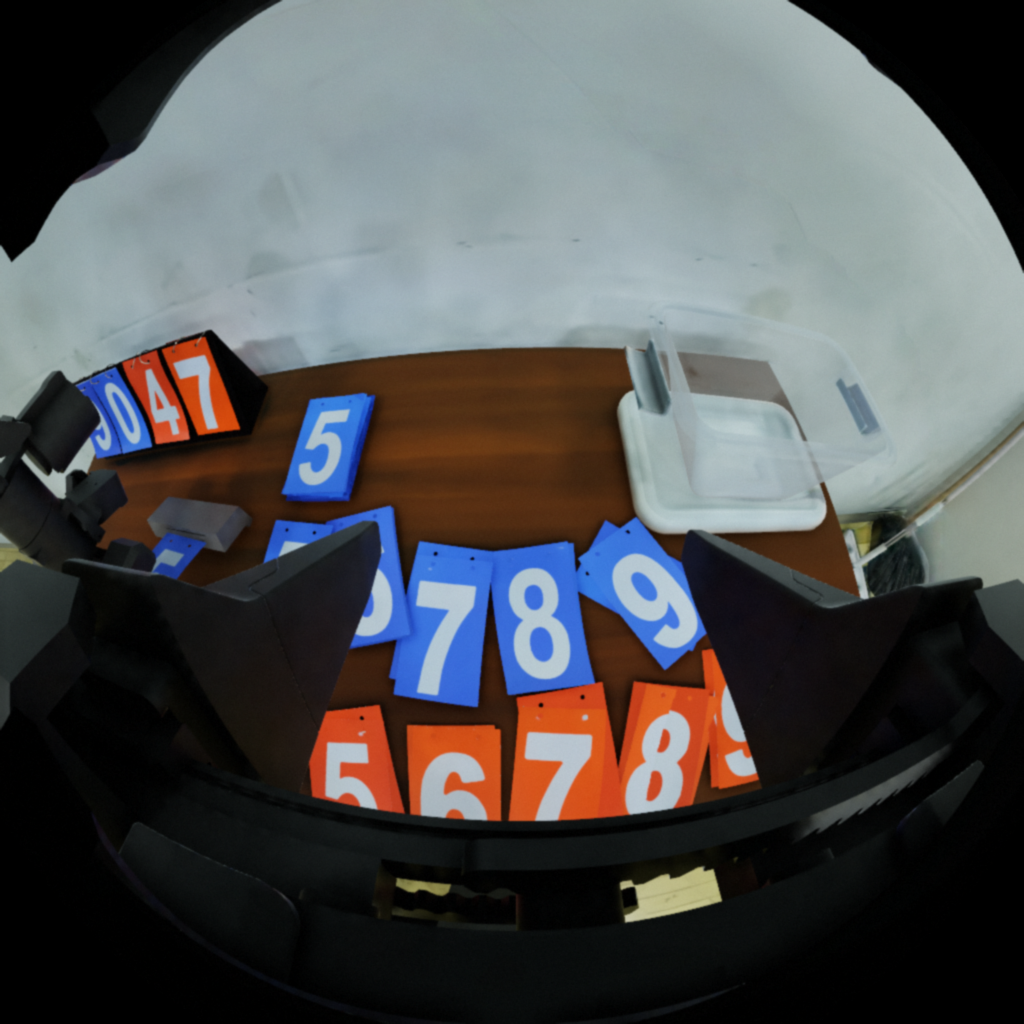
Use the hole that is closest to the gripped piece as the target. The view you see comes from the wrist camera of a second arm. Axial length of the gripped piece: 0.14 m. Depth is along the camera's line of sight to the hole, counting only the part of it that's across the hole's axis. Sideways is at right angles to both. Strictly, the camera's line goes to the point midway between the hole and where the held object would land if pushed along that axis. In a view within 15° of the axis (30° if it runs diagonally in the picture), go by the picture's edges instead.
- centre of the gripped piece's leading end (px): (185, 536)
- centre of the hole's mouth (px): (184, 531)
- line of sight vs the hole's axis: 65 degrees
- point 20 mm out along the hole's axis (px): (174, 543)
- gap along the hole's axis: 0.23 cm
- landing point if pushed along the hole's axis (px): (187, 535)
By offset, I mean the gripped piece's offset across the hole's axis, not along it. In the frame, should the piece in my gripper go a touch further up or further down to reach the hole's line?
up
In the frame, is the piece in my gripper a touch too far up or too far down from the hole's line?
down
